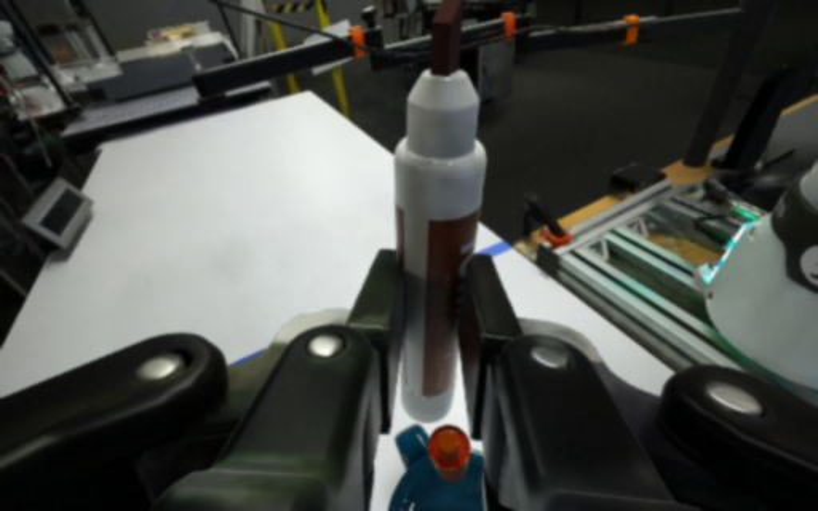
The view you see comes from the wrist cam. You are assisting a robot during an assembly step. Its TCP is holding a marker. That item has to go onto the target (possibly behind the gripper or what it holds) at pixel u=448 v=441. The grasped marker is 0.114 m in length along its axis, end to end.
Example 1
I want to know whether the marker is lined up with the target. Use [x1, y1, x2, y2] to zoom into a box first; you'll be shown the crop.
[370, 330, 530, 490]
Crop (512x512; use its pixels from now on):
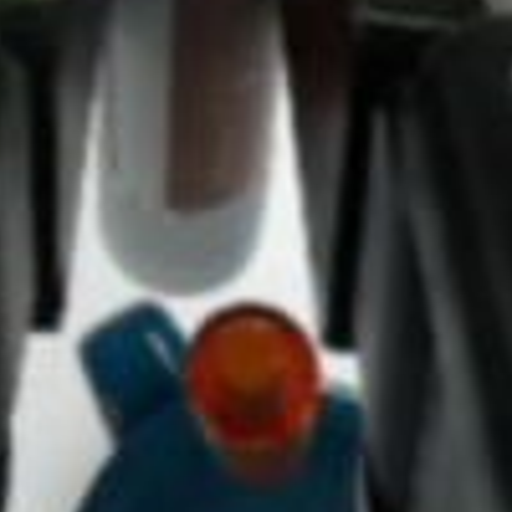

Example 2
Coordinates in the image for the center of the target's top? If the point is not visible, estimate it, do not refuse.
[248, 354]

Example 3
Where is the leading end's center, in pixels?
[179, 215]

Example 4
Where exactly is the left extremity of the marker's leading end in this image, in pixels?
[97, 224]

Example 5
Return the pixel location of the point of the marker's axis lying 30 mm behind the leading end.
[188, 51]

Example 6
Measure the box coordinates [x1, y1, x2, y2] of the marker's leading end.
[97, 141, 263, 298]

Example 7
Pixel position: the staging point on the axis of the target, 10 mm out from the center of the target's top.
[243, 321]

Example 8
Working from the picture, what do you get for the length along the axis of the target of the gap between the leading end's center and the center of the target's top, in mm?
41 mm

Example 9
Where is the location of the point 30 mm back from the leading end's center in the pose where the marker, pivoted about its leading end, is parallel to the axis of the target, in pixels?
[147, 52]

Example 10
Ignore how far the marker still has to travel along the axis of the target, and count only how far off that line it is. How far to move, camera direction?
1 mm away from the camera.

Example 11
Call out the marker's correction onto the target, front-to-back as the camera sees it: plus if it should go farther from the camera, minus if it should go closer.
+1 mm

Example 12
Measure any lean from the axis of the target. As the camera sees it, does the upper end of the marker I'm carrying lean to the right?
Yes

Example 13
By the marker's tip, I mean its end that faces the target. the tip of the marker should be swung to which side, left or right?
right
